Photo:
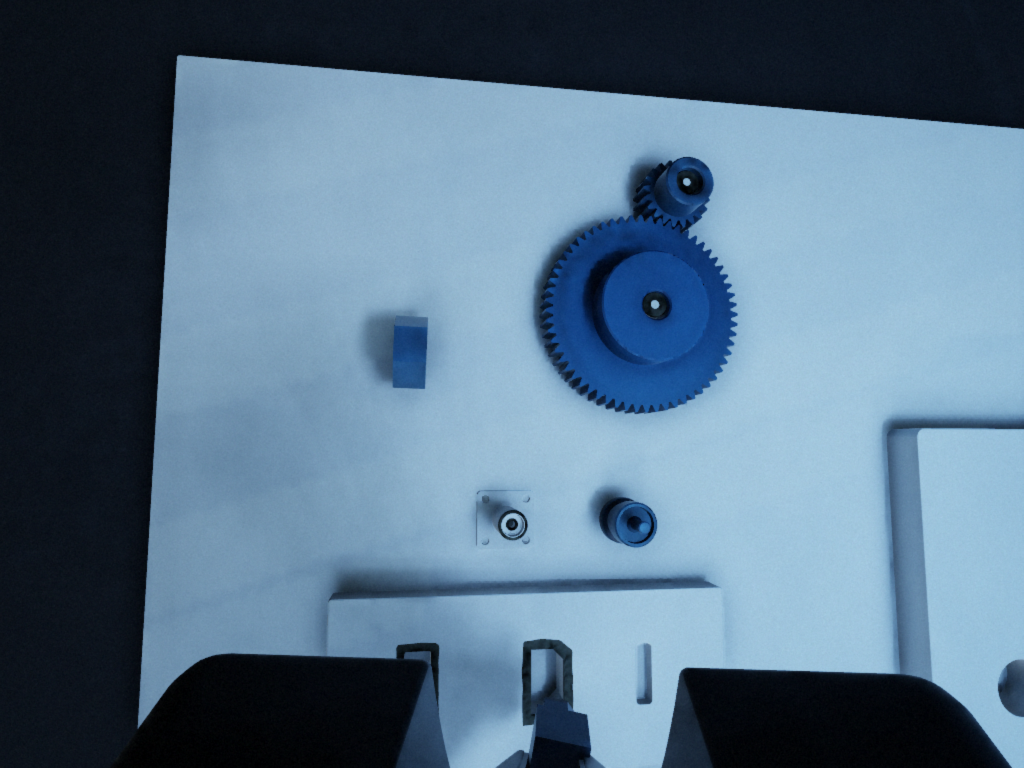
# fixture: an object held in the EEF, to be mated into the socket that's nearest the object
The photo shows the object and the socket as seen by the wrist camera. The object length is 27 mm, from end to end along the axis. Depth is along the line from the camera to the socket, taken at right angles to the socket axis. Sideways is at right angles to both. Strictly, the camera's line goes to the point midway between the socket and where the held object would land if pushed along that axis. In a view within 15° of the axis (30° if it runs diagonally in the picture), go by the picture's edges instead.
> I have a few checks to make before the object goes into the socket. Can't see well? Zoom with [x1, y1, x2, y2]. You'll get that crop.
[450, 548, 670, 768]
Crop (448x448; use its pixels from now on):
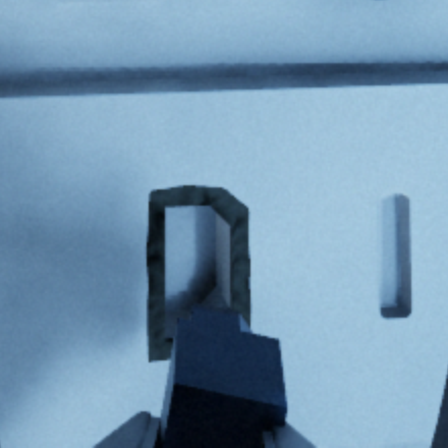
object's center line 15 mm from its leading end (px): (212, 440)
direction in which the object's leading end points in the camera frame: [0.07, 0.07, 1.00]
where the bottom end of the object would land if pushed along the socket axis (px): (178, 307)
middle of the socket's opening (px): (199, 272)
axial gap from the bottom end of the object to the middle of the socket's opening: 22.3 mm
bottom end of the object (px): (212, 377)
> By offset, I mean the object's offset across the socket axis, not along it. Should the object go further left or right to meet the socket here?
right
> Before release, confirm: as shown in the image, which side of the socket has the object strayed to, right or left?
Left
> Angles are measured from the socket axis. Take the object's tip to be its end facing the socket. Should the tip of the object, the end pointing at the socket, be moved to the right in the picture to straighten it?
No
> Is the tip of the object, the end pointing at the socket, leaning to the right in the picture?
Yes
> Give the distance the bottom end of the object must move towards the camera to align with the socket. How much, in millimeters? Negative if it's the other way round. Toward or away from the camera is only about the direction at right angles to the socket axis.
2.6
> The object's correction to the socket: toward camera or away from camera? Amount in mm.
Toward camera, 2.6 mm.
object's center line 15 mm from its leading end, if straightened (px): (241, 435)
